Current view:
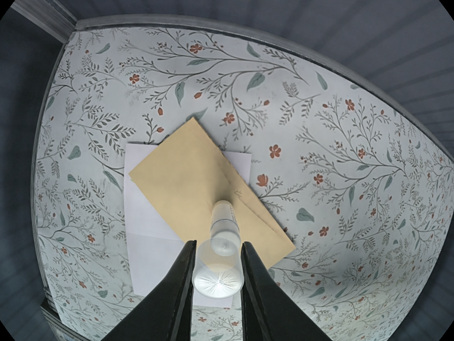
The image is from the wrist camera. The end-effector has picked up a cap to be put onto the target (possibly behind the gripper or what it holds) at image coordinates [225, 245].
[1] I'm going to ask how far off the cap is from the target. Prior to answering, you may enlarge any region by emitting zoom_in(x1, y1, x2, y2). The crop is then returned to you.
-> zoom_in(170, 200, 270, 300)
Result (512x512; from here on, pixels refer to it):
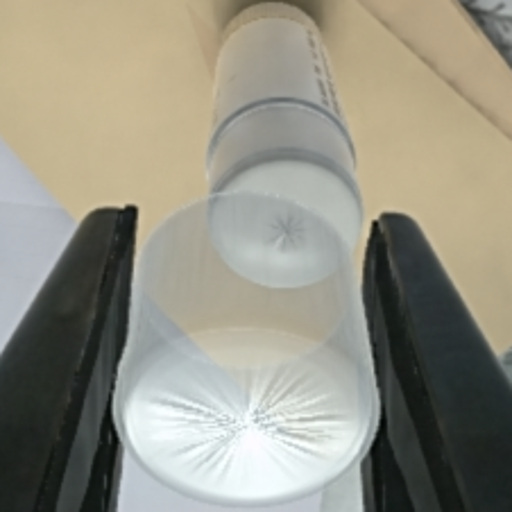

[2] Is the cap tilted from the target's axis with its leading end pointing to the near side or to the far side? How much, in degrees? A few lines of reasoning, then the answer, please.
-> If it were straight, the cap would be seen about 31° from end-on
It's seen about 33° from end-on
Its back end leans 33 - 31 = 2° to the far side, so its leading end points to the near side
=> near side, 2°

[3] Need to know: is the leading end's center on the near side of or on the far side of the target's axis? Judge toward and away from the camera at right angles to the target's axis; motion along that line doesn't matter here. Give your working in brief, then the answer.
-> Leading end at (245, 285), target at (286, 230)
Gap along the axis ≈ 27.3 mm
Pushed straight on, it lands at (246, 189)
Its miss has a component of 42.8 px to the near side
Scale that way ≈ 6.11 px/mm
Offset = 42.8 / 6.11 = 7.0 mm
=> near side
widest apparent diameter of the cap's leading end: 223 px
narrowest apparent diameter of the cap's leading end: 180 px
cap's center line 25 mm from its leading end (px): (246, 423)
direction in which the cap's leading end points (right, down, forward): [-0.04, -0.12, 0.99]
